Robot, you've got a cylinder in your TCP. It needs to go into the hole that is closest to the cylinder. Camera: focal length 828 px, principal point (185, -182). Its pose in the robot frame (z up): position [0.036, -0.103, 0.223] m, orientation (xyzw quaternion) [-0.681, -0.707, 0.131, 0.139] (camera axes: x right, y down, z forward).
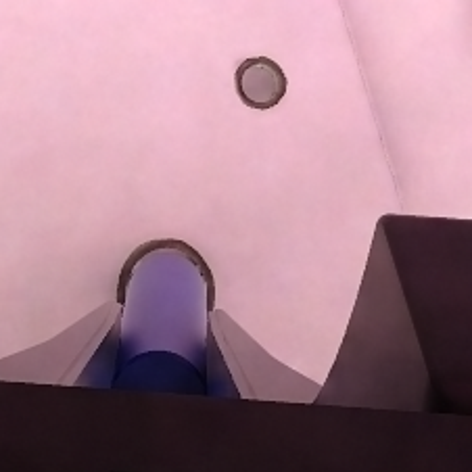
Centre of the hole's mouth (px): (166, 293)
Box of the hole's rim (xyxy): [126, 248, 206, 340]
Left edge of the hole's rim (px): (125, 293)
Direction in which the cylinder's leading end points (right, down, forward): [0.00, 0.21, 0.98]
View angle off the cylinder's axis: 18 deg
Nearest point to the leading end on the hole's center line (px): (166, 303)
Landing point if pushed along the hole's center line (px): (166, 285)
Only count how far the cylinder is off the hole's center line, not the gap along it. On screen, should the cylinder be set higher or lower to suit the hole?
lower
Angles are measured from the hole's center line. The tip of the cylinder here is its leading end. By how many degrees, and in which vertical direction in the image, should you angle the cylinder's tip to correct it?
10° down
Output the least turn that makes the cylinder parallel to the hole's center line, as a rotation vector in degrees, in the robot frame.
[-1, -10, 0]
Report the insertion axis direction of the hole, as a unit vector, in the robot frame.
[0.00, 0.00, -1.00]
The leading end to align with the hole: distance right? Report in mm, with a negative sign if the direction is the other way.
-0.1
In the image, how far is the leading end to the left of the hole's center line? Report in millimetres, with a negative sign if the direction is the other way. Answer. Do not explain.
-0.1
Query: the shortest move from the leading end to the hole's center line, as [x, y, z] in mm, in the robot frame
[1.6, -0.1, 0.0]
